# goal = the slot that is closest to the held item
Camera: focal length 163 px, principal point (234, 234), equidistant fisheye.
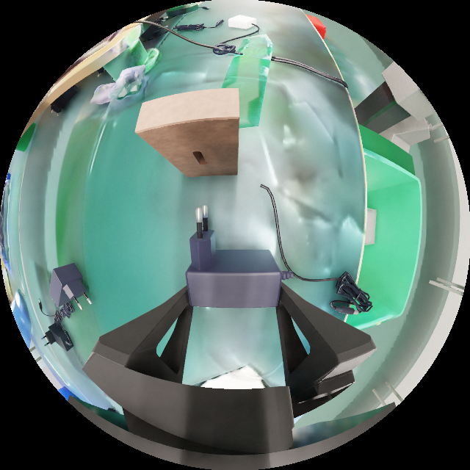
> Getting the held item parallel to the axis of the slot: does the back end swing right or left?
Left

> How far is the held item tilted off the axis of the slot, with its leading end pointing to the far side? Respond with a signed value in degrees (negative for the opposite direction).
-10

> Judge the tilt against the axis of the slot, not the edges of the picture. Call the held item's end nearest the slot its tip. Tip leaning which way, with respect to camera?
Toward the camera.
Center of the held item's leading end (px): (201, 206)
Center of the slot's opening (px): (200, 158)
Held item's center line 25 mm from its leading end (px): (203, 242)
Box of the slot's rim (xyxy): [192, 151, 206, 164]
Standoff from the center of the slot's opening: 31.4 mm
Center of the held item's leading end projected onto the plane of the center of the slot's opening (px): (202, 161)
